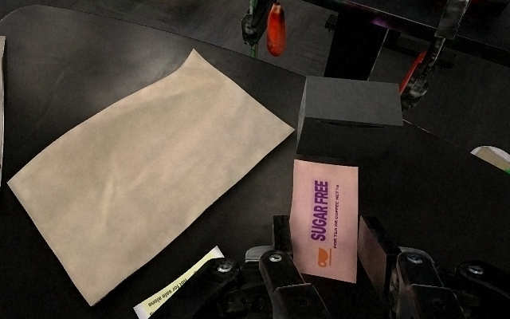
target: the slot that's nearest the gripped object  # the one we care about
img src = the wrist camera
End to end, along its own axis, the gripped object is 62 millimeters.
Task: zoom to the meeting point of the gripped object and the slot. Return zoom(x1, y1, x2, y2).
zoom(200, 50, 460, 310)
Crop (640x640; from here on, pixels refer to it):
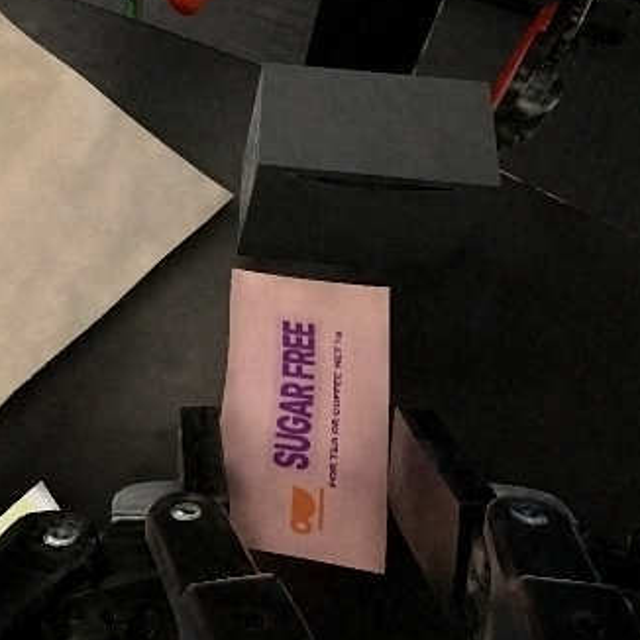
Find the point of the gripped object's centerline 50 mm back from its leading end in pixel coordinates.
(299, 500)
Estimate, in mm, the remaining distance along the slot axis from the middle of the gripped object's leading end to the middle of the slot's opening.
24.0 mm
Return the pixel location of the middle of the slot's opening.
(372, 185)
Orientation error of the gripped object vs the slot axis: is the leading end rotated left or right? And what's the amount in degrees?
Right, 2°
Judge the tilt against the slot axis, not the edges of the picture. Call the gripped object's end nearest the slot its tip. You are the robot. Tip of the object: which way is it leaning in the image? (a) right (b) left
a
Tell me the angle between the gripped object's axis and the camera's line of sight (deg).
63°
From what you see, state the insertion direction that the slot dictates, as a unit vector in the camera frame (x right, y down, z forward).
[0.11, -0.88, 0.47]
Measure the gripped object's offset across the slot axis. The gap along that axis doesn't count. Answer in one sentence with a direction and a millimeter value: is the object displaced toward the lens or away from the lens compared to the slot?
It is displaced 1.3 mm away from the lens.
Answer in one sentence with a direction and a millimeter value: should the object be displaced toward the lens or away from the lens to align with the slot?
It should be displaced 1.3 mm toward the lens.
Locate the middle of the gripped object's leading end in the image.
(309, 278)
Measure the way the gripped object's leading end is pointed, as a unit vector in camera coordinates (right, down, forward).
[0.13, -0.88, 0.45]
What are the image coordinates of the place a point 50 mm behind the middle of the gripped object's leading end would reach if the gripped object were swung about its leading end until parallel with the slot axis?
(306, 500)
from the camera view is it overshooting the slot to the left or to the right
to the left
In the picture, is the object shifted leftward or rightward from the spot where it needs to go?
It's shifted leftward.
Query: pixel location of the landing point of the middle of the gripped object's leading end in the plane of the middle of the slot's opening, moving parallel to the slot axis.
(311, 190)
